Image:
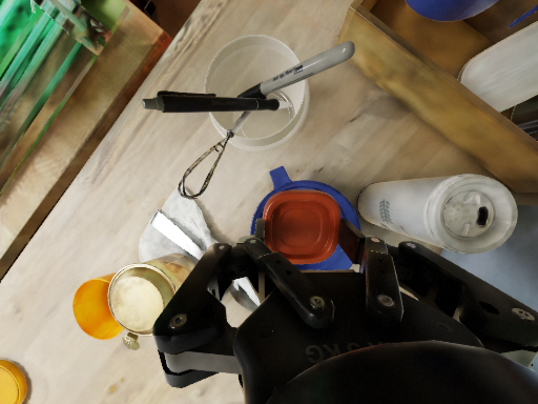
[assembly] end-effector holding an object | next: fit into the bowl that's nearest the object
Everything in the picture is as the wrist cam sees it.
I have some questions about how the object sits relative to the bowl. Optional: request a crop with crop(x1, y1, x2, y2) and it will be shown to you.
crop(200, 130, 450, 380)
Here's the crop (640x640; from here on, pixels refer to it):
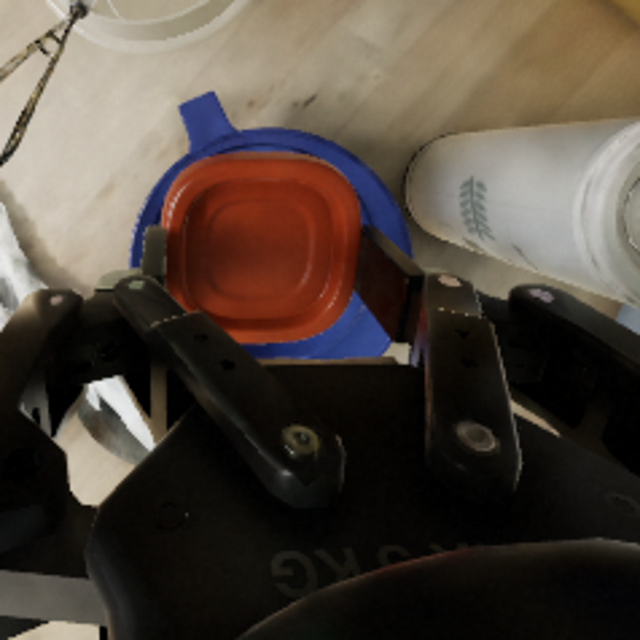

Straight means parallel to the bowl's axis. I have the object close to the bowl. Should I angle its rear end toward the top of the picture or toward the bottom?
Top

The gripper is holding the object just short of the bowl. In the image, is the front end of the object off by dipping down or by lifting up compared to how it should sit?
up

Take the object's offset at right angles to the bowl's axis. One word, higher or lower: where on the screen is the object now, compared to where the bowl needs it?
higher

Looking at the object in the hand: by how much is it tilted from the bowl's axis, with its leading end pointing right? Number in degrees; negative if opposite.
-6.1

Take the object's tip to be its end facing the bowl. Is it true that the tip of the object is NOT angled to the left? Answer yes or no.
no

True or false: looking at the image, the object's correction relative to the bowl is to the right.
True

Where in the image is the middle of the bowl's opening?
(267, 269)

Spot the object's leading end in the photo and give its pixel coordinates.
(257, 246)

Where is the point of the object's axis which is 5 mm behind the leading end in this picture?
(259, 252)

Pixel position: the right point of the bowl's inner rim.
(408, 272)

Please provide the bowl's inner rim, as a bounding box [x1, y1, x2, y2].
[134, 135, 406, 401]

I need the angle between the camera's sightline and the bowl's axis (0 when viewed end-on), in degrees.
14.6

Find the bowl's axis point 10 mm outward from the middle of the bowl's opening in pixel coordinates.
(270, 276)

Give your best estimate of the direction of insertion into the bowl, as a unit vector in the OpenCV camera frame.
[0.08, -0.06, 0.99]

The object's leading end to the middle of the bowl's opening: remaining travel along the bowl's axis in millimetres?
Unclear when looking along the axis: probably 2 to 21 mm. A side view would settle it.

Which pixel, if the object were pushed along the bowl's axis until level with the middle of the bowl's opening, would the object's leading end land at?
(254, 241)

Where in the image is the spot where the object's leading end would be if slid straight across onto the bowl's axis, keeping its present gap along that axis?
(271, 277)
